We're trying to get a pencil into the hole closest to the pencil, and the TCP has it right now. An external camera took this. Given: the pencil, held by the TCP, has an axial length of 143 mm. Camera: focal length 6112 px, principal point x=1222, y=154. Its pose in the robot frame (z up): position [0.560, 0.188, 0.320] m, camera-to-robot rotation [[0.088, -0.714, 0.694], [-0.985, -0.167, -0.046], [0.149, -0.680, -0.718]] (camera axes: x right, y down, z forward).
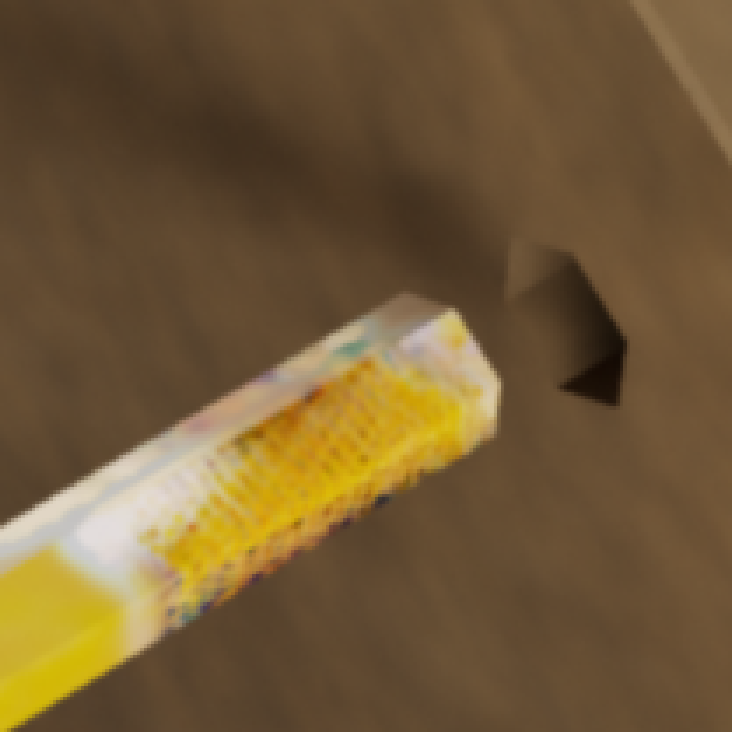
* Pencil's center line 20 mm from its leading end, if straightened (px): x=115, y=561

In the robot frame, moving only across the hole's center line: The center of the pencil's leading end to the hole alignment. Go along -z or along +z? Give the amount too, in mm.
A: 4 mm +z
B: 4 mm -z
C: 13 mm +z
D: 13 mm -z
B
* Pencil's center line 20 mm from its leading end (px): x=114, y=562
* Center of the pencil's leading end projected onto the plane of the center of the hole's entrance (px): x=588, y=282

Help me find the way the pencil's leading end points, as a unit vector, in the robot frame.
[0.76, -0.65, 0.01]

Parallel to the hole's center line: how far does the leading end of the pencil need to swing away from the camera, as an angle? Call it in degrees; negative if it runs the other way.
1

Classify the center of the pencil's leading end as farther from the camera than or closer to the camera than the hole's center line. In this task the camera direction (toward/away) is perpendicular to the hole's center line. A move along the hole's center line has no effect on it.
Closer

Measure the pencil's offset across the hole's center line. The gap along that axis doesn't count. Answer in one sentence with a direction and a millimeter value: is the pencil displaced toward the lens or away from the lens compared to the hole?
It is displaced 4 mm toward the lens.
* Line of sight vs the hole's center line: 62 deg
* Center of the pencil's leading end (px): x=450, y=363

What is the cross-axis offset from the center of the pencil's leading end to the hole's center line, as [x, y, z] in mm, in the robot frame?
[0.9, 1.0, -4.1]
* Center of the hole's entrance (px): x=564, y=321
